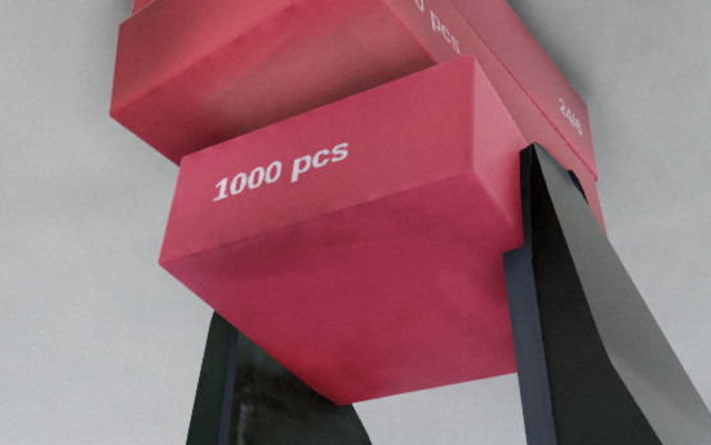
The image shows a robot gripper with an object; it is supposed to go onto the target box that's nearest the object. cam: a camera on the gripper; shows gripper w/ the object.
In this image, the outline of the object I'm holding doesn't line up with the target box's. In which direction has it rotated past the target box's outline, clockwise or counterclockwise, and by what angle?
Clockwise, 6°.
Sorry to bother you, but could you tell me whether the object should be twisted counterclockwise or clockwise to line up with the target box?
Counterclockwise
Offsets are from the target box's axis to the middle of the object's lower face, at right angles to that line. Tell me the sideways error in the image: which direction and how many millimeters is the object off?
Right, 1.2 mm
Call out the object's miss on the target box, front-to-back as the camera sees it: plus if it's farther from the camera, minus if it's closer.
-8.7 mm
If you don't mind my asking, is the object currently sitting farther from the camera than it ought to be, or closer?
closer
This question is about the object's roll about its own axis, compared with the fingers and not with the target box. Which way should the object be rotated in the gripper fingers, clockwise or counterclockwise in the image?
Counterclockwise
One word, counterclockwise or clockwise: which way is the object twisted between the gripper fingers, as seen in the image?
clockwise
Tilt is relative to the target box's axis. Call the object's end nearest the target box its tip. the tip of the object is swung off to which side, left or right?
right
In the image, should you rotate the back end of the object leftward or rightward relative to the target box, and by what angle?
Rightward, 5°
